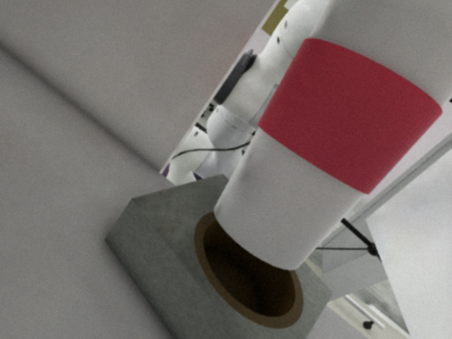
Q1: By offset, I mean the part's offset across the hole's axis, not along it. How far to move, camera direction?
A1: 6.8 mm toward the camera.

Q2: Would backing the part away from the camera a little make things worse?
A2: Yes

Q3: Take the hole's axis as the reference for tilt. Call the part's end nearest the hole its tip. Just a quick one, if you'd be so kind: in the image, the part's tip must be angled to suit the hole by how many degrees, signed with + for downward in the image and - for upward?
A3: -9°

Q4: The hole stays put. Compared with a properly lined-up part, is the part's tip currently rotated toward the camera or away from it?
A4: The tip is rotated 11° toward the camera.

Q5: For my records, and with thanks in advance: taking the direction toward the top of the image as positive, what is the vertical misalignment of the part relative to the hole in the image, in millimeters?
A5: +10.8 mm

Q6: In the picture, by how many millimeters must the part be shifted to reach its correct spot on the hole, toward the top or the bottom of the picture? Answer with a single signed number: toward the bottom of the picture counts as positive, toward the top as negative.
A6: +10.8 mm

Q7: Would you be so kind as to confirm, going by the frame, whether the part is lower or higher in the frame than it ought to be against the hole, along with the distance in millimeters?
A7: Higher, 10.8 mm
